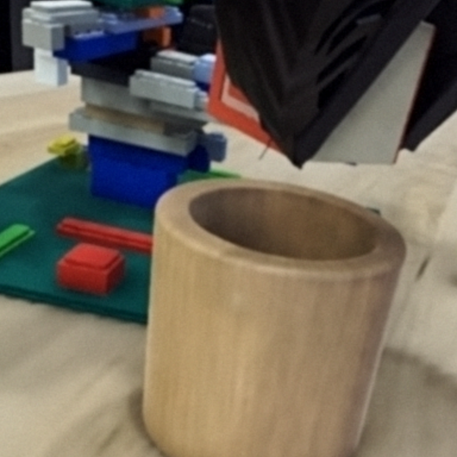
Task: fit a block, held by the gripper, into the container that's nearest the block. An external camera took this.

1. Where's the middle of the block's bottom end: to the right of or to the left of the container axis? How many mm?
Right, 1 mm
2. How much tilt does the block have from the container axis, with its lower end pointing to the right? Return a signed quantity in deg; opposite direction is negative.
-4.1
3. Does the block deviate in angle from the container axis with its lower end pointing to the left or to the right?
Left
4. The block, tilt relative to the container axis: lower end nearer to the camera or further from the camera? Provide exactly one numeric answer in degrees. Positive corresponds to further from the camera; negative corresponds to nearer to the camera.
-1.6
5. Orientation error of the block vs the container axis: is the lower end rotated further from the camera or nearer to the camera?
Nearer
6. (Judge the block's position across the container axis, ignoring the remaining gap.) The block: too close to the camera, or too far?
Too close
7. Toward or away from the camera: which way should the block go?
Away from the camera
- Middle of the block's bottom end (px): (302, 140)
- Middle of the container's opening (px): (286, 219)
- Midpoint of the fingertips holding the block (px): (314, 108)
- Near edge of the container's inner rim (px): (280, 255)
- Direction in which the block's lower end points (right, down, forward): [-0.28, 0.86, 0.43]
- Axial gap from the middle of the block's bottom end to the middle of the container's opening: 20 mm
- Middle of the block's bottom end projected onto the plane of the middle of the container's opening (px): (289, 225)
